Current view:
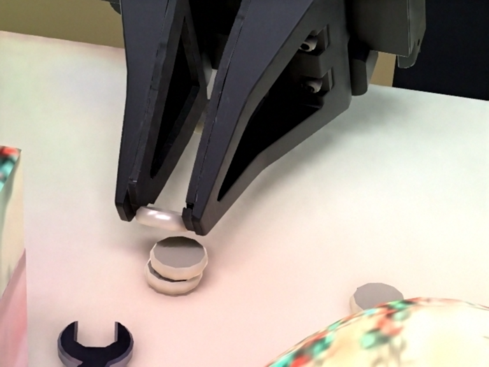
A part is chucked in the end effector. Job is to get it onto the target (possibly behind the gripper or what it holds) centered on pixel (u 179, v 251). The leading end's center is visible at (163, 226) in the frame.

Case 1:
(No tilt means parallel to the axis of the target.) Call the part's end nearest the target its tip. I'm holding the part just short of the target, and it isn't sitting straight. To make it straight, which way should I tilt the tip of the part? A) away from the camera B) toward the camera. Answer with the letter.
A
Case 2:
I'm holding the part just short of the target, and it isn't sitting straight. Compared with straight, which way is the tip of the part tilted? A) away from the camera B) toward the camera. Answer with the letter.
B
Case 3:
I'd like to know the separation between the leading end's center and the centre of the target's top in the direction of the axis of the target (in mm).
5.4 mm
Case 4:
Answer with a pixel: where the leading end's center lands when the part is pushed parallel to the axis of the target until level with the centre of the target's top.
(162, 241)
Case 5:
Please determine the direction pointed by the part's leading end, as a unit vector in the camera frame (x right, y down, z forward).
[-0.19, 0.98, 0.04]
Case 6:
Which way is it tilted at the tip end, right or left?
left
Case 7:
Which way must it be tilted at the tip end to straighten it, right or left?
right
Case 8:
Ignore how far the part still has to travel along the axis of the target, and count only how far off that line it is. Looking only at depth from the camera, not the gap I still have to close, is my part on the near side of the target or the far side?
It's on the far side.
